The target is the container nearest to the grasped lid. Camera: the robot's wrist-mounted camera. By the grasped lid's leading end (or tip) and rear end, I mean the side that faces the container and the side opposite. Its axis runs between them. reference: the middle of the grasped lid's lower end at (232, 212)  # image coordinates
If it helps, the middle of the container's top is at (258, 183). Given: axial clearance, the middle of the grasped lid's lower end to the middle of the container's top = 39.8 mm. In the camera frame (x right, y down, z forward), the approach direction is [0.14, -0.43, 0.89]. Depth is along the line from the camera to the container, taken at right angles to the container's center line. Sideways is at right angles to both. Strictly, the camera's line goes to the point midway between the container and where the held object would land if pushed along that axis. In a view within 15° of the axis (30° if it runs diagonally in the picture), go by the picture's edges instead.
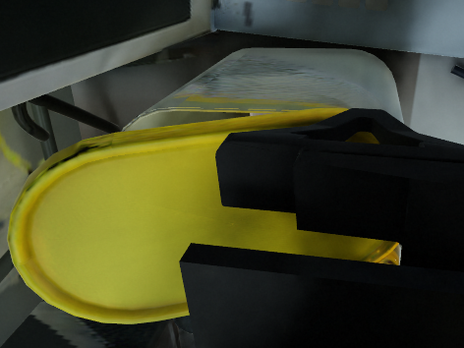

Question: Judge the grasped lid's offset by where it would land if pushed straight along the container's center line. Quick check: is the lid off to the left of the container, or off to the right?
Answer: It's off to the left.
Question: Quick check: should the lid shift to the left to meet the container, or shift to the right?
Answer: It should shift to the right.
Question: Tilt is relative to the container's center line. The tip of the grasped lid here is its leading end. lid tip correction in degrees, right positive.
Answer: 20
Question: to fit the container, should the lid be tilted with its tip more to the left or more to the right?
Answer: right
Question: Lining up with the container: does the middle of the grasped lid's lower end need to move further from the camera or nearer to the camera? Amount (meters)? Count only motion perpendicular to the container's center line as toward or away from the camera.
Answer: 0.0081 m further
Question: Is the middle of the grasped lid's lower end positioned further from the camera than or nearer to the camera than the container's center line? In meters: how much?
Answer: 0.0081 m nearer
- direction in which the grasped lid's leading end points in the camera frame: [-0.24, -0.43, 0.87]
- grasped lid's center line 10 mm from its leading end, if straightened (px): (224, 227)
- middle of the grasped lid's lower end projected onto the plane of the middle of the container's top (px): (256, 167)
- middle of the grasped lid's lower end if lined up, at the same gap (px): (235, 230)
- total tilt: 22°
